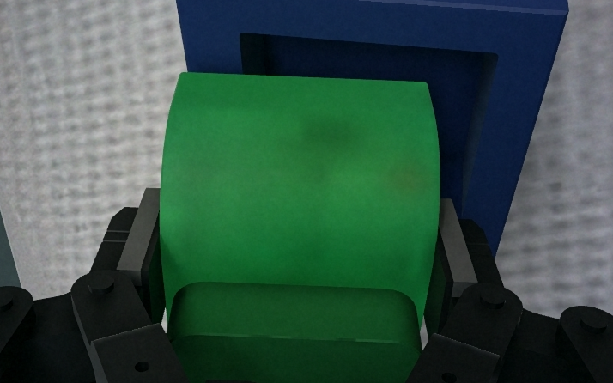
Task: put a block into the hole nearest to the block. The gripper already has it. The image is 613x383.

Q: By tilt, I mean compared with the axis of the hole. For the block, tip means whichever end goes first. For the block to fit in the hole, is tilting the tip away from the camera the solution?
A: No

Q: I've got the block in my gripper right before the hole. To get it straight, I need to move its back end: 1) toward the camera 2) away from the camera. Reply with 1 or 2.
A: 2

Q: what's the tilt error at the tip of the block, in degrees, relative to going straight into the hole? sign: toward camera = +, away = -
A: -13°

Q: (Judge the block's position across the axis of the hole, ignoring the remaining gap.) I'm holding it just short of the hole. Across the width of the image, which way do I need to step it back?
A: To the right.

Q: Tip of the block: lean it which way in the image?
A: Right

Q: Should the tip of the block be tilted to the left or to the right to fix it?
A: The tip should be tilted to the right.

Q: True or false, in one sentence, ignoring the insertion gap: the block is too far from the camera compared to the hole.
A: True, it is too far from the camera.

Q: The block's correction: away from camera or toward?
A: Toward the camera.

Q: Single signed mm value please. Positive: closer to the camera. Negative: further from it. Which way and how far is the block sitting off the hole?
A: -7

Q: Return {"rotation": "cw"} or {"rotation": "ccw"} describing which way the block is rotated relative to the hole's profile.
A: {"rotation": "cw"}

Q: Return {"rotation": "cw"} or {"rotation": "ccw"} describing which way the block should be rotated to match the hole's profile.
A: {"rotation": "ccw"}
